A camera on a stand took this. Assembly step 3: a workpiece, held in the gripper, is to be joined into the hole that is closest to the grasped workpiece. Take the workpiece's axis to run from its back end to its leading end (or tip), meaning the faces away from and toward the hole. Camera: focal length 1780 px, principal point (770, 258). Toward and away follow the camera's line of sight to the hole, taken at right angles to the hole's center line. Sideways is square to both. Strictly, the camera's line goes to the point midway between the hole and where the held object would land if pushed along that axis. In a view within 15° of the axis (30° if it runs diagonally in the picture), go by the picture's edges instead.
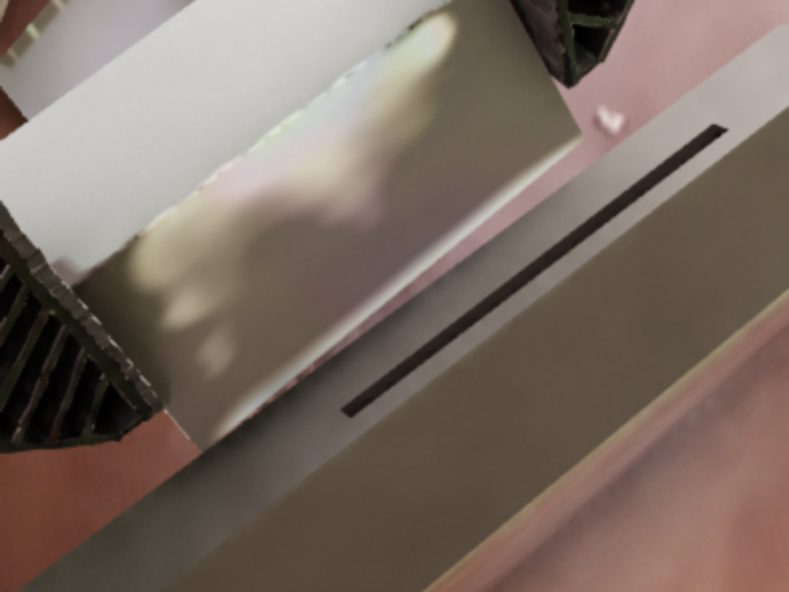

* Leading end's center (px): (399, 287)
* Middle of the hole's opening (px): (542, 262)
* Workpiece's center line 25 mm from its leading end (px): (294, 123)
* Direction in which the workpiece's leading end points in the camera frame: [0.31, 0.70, 0.64]
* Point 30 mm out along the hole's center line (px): (446, 54)
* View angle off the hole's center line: 55°
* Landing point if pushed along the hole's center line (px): (414, 314)
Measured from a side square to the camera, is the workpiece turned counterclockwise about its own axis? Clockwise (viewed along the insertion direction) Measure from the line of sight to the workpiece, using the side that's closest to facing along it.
Yes
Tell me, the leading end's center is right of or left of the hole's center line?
Left
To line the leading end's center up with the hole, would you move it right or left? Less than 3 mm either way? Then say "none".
Right
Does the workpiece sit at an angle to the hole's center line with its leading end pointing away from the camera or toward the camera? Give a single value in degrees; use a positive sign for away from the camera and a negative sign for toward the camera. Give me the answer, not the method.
1
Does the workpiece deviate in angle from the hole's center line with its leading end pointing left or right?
Right
